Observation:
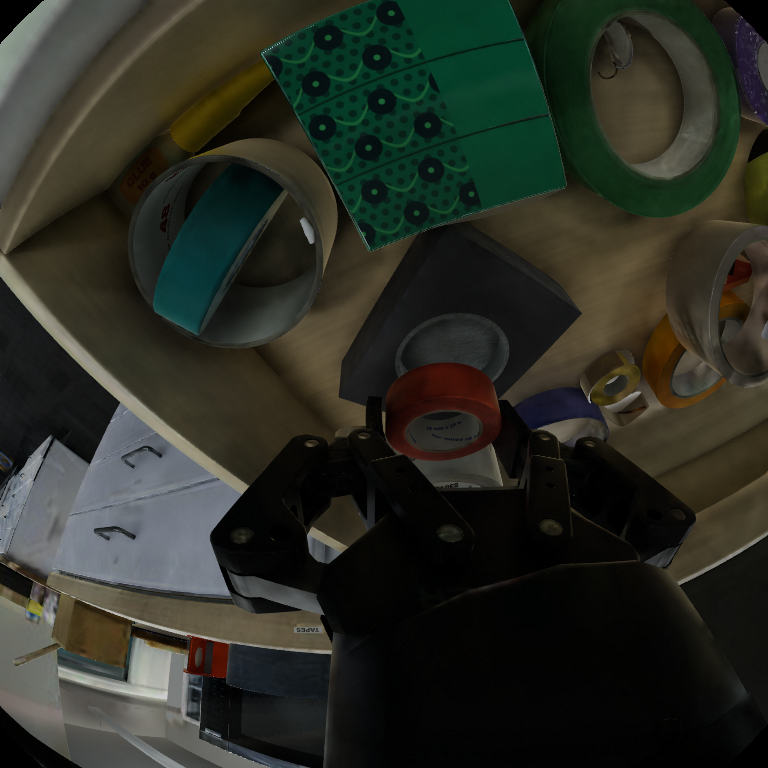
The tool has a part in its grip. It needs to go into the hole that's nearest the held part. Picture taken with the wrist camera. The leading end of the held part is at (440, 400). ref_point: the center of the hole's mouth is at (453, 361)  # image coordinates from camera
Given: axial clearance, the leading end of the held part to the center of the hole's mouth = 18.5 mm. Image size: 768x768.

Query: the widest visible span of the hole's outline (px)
106 px
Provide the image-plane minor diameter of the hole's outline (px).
78 px
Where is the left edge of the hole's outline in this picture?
(401, 372)
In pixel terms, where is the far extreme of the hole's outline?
(459, 396)
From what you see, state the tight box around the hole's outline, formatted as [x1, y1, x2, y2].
[399, 317, 504, 397]
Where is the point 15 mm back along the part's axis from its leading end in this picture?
(443, 426)
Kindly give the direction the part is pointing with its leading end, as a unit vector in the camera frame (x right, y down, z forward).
[0.02, -0.76, 0.66]
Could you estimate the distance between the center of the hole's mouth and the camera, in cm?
18.0 cm
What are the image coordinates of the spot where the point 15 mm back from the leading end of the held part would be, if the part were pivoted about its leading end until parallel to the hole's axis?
(444, 424)
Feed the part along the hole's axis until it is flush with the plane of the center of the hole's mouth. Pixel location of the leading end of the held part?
(435, 373)
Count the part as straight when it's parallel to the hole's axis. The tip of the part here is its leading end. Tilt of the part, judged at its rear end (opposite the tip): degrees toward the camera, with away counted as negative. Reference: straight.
-3°
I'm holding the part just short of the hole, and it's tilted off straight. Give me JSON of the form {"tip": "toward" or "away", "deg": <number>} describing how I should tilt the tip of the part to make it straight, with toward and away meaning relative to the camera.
{"tip": "away", "deg": 3}
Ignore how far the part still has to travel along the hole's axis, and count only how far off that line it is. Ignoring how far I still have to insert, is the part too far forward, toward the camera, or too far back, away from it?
It's too far back.
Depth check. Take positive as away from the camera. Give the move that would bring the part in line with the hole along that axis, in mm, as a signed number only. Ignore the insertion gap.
-6.0
